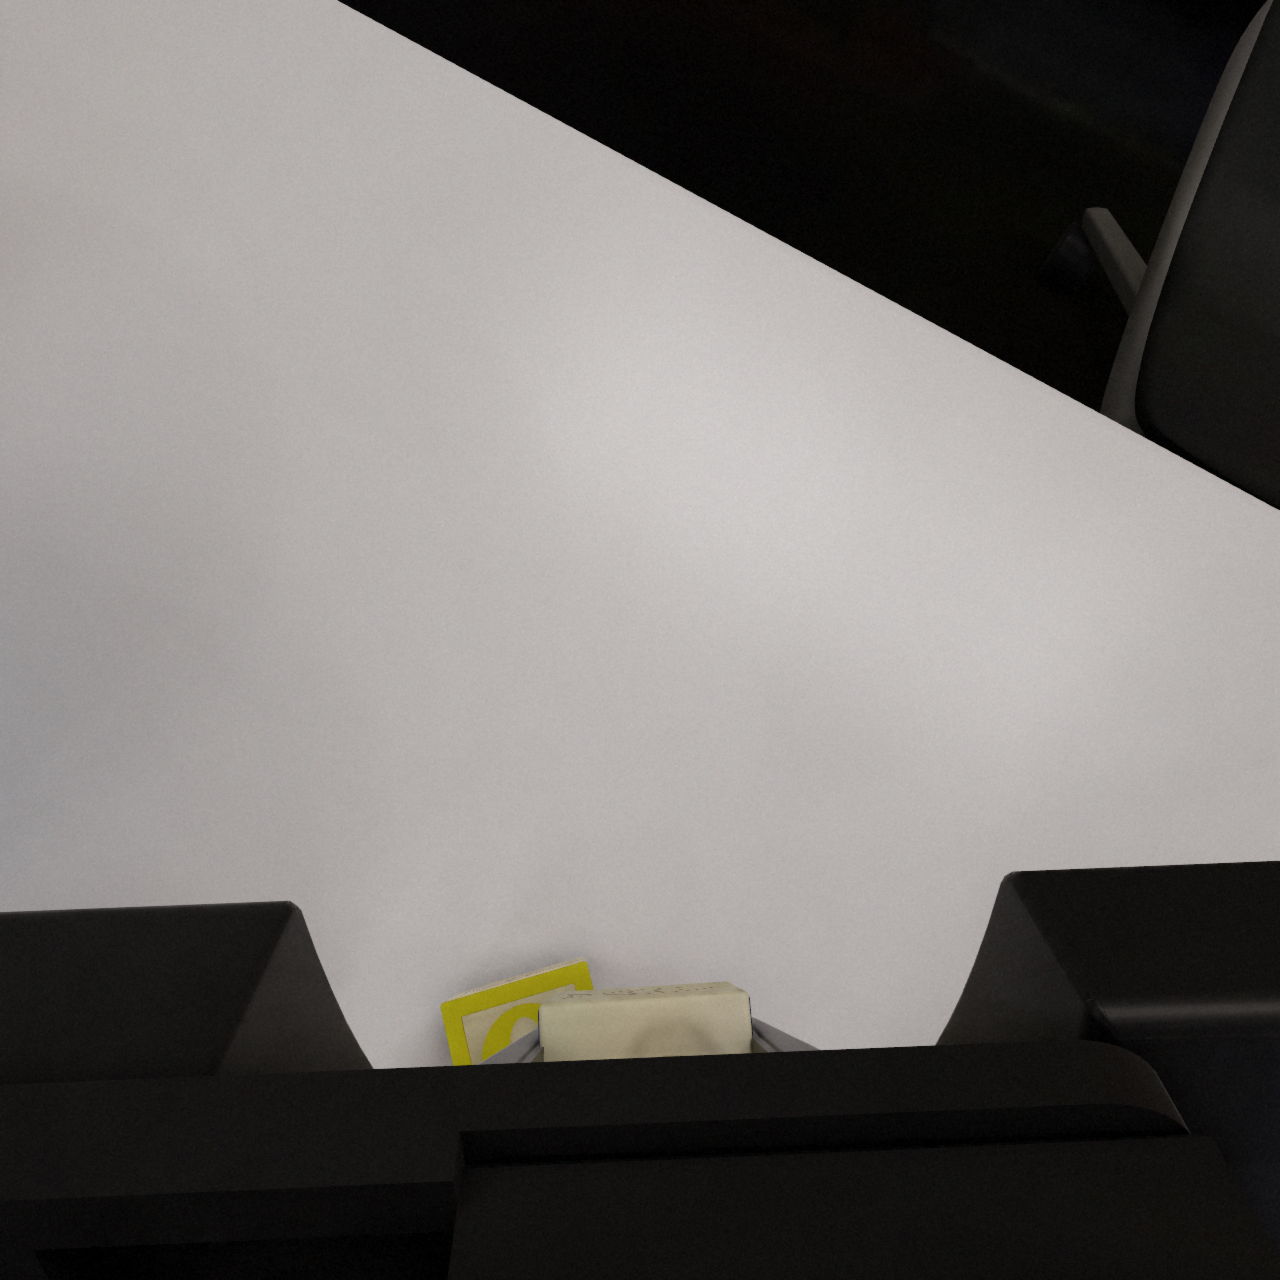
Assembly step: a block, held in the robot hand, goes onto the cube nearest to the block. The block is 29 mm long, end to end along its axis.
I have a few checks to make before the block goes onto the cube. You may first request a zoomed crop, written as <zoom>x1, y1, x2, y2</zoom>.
<zoom>320, 690, 910, 1280</zoom>
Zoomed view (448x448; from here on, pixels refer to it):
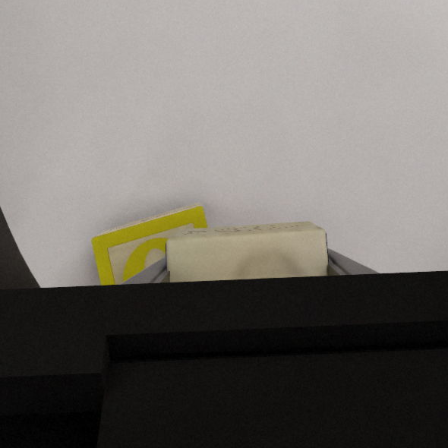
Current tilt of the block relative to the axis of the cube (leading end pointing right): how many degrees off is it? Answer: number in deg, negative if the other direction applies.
4
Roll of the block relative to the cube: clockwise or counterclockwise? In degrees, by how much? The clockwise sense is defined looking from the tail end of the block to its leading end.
12° clockwise
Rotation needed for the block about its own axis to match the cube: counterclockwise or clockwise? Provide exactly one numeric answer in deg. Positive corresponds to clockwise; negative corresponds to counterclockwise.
-12
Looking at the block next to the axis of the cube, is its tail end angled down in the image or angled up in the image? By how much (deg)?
1° up
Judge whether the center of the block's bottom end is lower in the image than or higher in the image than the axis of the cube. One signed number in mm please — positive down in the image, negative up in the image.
-0.6
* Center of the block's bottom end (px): (249, 297)
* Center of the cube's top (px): (160, 280)
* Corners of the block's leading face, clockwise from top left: (177, 229), (311, 220), (323, 369), (182, 378)
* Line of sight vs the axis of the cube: 7°
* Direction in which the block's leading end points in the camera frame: [0.00, 0.28, 0.96]
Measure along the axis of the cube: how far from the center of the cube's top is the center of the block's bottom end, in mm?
Hard to tell from nearly end-on: probably 30 to 52 mm. A look from the side would help.
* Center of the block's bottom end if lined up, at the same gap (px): (155, 301)
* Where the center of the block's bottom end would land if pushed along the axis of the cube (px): (238, 277)
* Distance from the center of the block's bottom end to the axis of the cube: 19.6 mm
